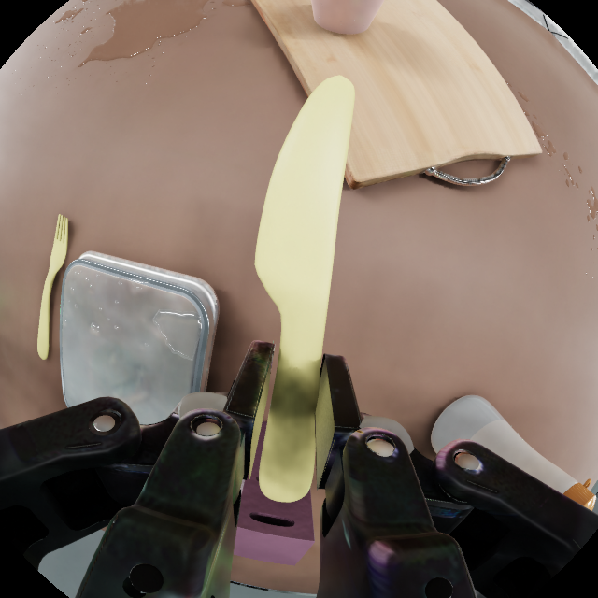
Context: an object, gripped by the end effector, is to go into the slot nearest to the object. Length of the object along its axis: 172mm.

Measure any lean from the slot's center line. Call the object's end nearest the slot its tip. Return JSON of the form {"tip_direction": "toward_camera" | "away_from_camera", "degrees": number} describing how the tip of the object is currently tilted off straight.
{"tip_direction": "away_from_camera", "degrees": 11}
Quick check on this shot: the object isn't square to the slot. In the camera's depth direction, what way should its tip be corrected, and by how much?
Toward the camera, 11°
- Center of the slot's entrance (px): (272, 519)
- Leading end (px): (282, 500)
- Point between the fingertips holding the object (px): (298, 380)
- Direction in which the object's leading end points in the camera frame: [-0.11, 0.97, 0.21]
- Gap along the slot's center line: 19 mm
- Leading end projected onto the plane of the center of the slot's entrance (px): (272, 520)
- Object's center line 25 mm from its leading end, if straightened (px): (299, 466)
